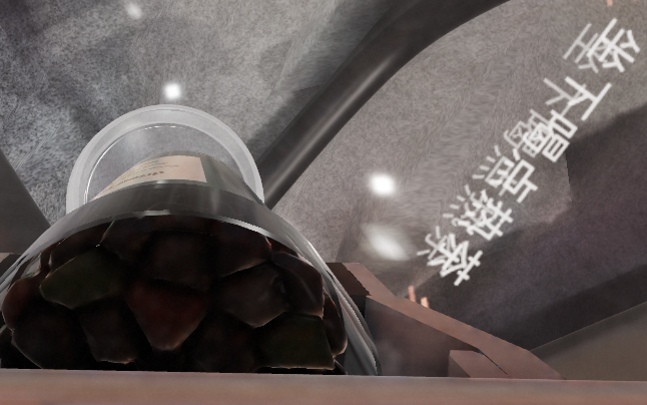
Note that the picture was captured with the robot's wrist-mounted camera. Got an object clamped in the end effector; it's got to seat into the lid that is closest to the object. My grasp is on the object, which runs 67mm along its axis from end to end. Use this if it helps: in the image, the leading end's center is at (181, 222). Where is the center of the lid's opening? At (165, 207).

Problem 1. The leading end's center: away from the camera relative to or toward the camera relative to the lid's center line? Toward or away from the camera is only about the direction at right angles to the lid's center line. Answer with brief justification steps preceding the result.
Leading end at (181, 222), lid at (165, 207)
Gap along the axis ≈ 2.9 mm
Pushed straight in, it lands at (181, 219)
Its miss has a component of 8.8 px away from the camera
Scale that way ≈ 2.84 px/mm
Offset = 8.8 / 2.84 = 3.1 mm
So: away
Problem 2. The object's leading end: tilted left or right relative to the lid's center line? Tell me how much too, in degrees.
left, 2 degrees
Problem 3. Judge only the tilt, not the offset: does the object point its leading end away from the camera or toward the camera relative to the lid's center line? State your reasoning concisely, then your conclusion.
If it were straight, the object would be seen about 21° from end-on
It's seen about 25° from end-on
Its back end leans 25 - 21 = 4° away from the camera, so its leading end points toward the camera
So: toward
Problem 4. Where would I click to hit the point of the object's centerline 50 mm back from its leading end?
(174, 333)
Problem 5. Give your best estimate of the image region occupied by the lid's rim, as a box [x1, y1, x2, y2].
[78, 121, 250, 291]
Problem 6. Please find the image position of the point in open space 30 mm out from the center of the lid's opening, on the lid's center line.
(154, 244)
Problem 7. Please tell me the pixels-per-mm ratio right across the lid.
2.9
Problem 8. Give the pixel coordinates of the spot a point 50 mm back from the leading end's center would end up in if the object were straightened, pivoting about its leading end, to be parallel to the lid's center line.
(170, 315)
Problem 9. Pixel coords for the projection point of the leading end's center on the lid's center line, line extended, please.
(164, 210)
